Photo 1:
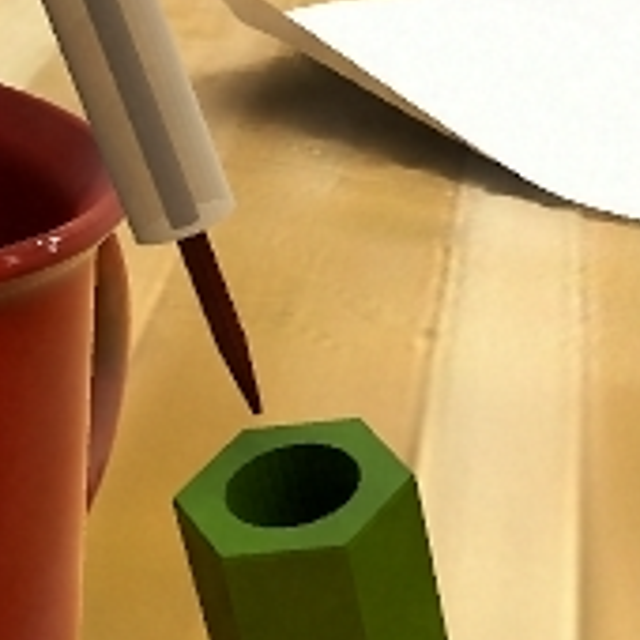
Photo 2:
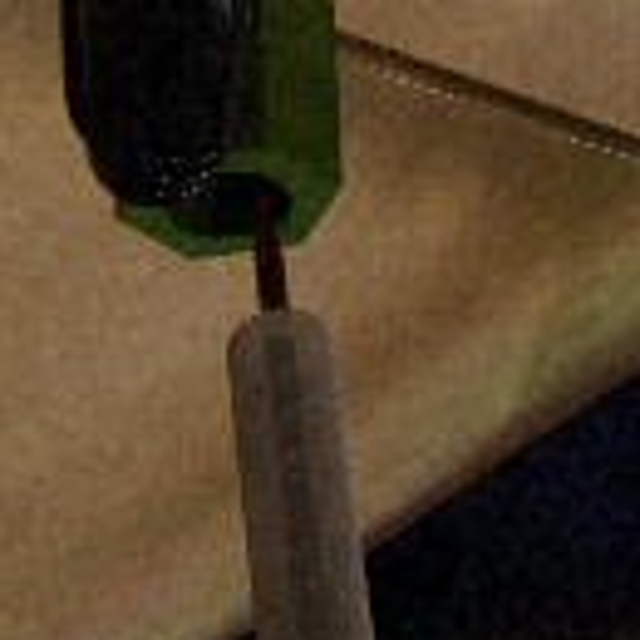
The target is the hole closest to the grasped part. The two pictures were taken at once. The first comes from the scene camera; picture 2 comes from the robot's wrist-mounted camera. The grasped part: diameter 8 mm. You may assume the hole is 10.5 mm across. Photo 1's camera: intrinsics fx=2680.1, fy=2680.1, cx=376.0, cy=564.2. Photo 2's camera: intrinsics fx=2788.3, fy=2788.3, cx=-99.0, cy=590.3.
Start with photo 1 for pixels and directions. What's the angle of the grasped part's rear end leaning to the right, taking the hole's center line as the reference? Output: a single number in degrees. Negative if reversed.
-7

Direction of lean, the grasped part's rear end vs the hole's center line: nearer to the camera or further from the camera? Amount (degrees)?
further, 15°

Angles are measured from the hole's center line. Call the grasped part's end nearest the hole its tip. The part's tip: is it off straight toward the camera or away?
Toward, by 15°.

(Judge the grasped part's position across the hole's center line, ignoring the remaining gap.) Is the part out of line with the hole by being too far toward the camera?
No

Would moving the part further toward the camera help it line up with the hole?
Yes
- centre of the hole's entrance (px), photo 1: (292, 485)
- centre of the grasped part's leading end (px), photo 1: (258, 412)
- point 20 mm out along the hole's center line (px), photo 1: (240, 261)
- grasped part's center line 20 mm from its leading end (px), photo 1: (166, 173)
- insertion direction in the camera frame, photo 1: [0.17, 0.78, 0.61]
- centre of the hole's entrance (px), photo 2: (227, 205)
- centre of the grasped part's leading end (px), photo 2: (261, 199)
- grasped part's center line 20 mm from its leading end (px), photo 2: (283, 384)
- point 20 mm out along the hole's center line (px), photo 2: (235, 425)
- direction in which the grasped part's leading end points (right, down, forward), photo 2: [0.00, -0.78, 0.63]
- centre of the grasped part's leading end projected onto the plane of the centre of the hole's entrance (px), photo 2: (260, 167)
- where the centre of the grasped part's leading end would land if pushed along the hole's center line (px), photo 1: (265, 444)

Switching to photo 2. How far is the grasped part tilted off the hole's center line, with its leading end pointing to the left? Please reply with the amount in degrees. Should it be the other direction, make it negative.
3

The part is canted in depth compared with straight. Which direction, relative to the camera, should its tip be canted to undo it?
Toward the camera

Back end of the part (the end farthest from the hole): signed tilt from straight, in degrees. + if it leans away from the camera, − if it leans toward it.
-16°
